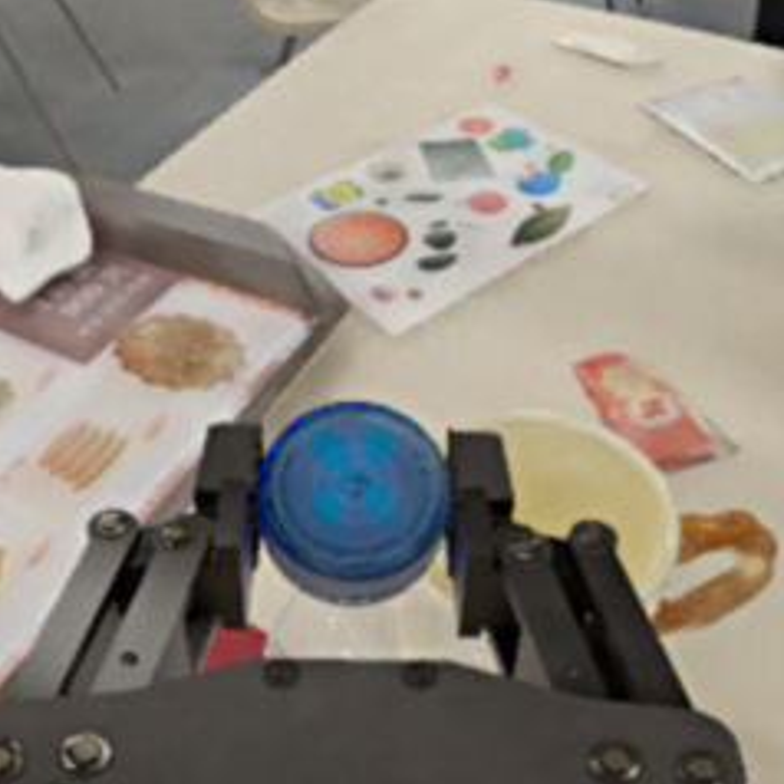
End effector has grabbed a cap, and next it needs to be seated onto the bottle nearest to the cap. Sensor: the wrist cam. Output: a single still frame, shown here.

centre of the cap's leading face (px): x=352, y=519
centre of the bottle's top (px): x=410, y=555
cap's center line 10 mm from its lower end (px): x=353, y=499
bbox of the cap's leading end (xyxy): [261, 437, 443, 607]
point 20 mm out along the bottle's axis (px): x=408, y=484
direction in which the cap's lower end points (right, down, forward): [-0.04, 0.51, 0.86]
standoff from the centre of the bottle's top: 12 mm
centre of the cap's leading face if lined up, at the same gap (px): x=409, y=513
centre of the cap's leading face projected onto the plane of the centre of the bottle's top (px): x=355, y=562
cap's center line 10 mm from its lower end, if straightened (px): x=349, y=481
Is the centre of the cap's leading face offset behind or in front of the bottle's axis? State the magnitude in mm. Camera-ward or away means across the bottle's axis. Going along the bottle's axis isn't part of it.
1 mm in front
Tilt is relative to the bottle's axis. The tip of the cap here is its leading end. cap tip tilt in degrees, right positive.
-4
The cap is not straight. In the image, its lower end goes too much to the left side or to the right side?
left
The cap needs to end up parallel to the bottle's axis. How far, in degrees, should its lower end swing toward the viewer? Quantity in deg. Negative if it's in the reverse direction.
+20
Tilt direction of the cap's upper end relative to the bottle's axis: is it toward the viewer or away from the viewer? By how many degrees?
20° toward
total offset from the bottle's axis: 10 mm
